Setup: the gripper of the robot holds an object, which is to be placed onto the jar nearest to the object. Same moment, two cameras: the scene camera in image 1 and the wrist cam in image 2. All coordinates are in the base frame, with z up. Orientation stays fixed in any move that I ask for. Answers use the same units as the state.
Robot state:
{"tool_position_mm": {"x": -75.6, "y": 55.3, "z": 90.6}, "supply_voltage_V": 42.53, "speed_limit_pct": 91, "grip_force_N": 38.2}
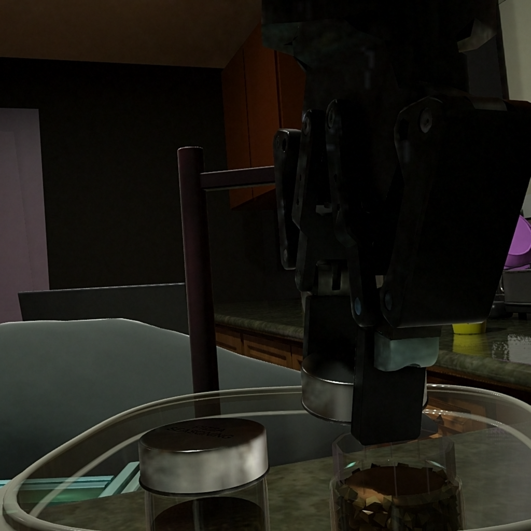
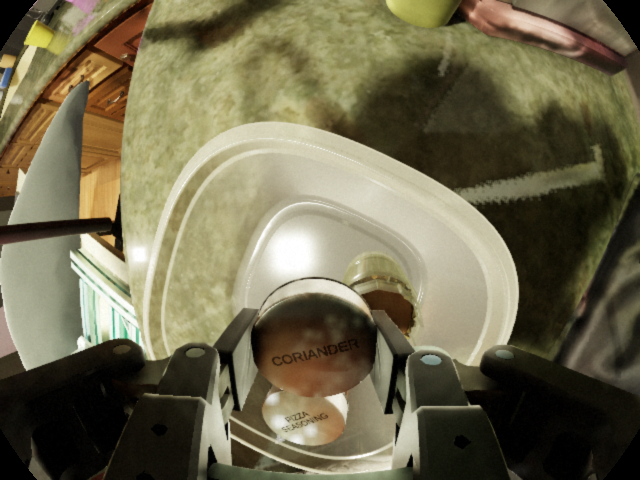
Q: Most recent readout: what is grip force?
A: 38.2 N

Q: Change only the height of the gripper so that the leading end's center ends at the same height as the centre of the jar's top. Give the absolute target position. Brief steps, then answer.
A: Now at {"x": -75.6, "y": 55.3, "z": 90.6}
Move by {"x": 0.0, "y": 0.0, "z": -8.7}
x: -75.6 + 0.0 = -75.6
y: 55.3 + 0.0 = 55.3
z: 90.6 - 8.7 = 81.9
Answer: {"x": -75.6, "y": 55.3, "z": 81.9}

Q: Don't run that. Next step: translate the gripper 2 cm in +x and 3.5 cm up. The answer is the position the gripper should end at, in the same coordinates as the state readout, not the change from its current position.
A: {"x": -55.6, "y": 55.3, "z": 125.6}
